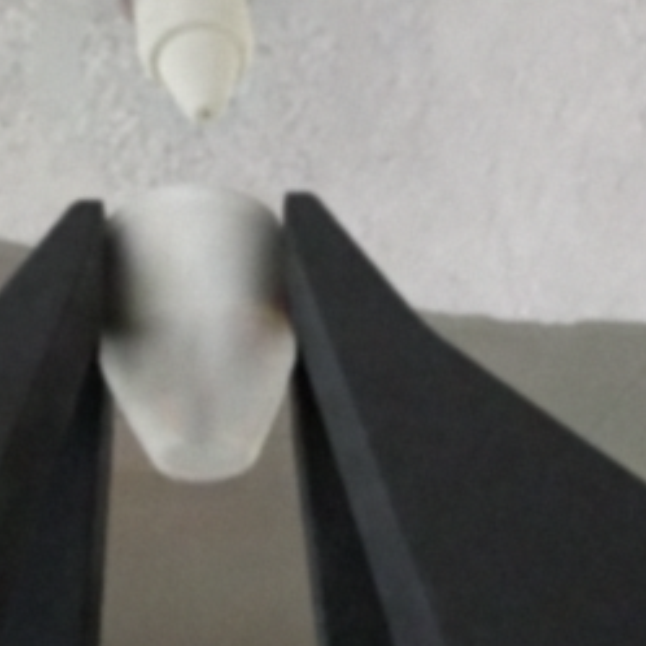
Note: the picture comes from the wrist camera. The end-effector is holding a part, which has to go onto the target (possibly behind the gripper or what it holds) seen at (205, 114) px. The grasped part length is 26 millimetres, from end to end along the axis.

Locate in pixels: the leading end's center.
(190, 243)

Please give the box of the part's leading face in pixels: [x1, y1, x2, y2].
[96, 181, 284, 298]

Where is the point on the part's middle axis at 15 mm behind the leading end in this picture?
(198, 364)

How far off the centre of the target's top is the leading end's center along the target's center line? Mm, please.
12 mm

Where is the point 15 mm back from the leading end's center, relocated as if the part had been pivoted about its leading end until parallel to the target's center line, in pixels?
(199, 358)

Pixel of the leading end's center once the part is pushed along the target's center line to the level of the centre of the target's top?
(184, 163)

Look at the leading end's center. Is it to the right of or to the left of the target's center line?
Left

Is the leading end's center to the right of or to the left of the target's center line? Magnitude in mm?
3 mm left

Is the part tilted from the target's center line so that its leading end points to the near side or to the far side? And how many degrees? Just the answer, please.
4° to the near side

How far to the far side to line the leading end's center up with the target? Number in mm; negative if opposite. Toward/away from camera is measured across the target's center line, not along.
-7
